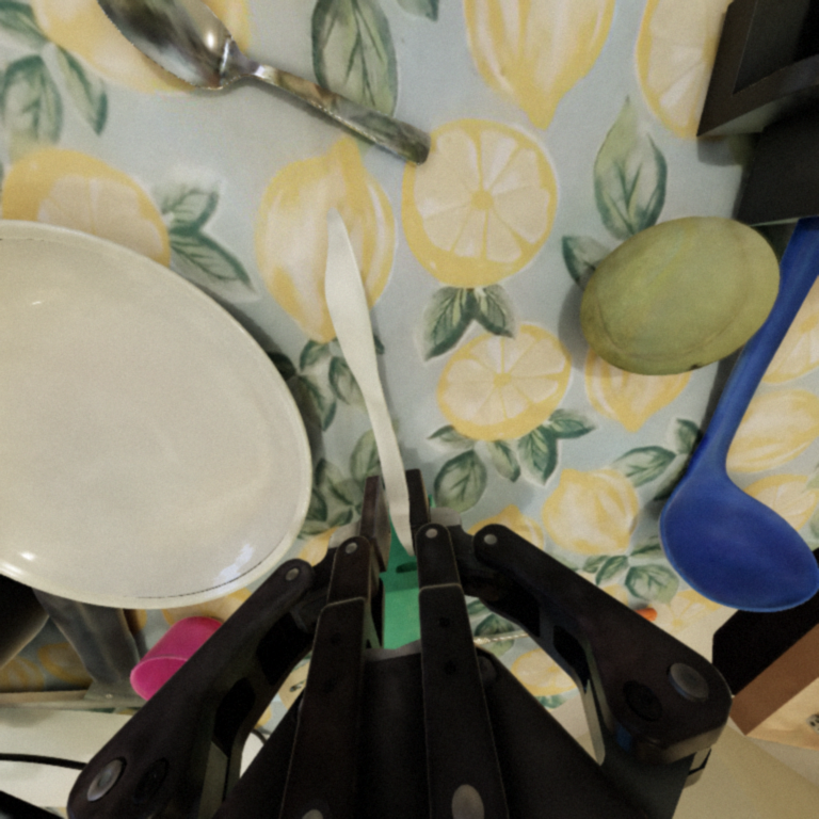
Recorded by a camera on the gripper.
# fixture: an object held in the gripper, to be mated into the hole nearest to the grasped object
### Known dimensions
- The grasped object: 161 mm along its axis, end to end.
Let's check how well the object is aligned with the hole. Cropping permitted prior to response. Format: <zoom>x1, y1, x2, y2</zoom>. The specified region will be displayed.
<zoom>330, 500, 440, 610</zoom>
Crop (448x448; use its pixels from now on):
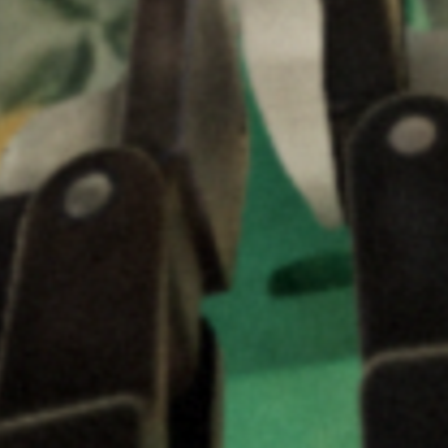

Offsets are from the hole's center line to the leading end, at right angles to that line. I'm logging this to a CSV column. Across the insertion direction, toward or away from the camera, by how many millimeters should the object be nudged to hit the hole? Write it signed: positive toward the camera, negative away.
5

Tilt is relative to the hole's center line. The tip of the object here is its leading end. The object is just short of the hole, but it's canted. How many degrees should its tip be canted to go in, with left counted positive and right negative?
-7°
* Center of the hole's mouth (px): (322, 272)
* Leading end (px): (334, 220)
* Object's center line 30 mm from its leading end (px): (289, 32)
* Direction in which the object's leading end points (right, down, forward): [0.19, 0.93, 0.32]
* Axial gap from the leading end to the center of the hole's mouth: 0.2 cm
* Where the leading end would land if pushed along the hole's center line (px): (338, 230)
